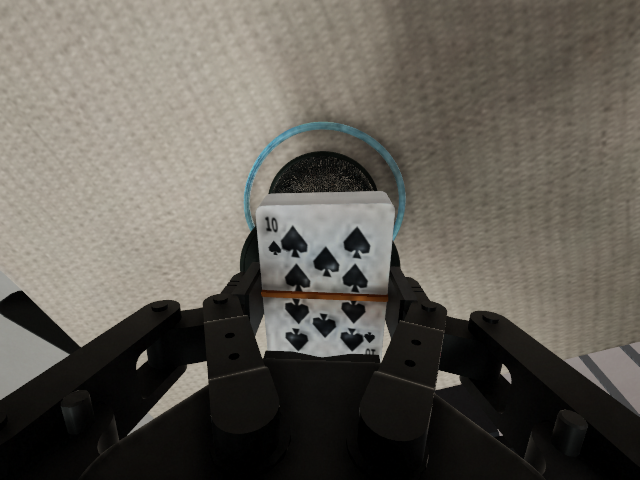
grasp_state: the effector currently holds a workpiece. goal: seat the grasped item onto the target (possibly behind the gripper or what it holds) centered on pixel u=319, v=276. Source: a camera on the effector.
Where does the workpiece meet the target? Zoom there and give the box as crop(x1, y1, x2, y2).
crop(180, 160, 470, 450)
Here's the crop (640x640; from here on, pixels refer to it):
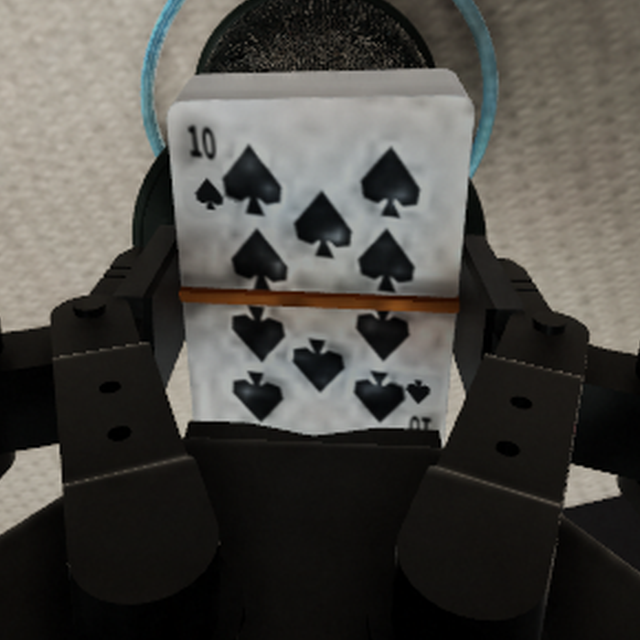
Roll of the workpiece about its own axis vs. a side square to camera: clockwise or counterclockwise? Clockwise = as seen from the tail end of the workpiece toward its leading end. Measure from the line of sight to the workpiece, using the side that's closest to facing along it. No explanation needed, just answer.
Counterclockwise
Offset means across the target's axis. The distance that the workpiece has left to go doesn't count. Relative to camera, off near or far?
Near
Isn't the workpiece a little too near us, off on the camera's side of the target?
Yes
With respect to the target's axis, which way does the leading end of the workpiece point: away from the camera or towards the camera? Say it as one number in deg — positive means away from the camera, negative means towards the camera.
5
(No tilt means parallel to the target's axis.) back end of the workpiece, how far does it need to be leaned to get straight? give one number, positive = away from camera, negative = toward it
+5°
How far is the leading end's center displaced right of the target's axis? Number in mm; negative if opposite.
3.2
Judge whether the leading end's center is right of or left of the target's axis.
Right
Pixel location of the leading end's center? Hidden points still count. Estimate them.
(321, 253)
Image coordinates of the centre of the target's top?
(307, 257)
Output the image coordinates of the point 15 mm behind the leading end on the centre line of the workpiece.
(320, 290)
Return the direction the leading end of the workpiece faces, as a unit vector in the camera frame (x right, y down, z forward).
[0.04, -0.40, 0.91]
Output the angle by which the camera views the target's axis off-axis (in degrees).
35
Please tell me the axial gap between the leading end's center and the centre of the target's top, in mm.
9.0
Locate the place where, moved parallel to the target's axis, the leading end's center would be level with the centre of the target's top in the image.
(322, 231)
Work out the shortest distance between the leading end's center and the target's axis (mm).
8.3
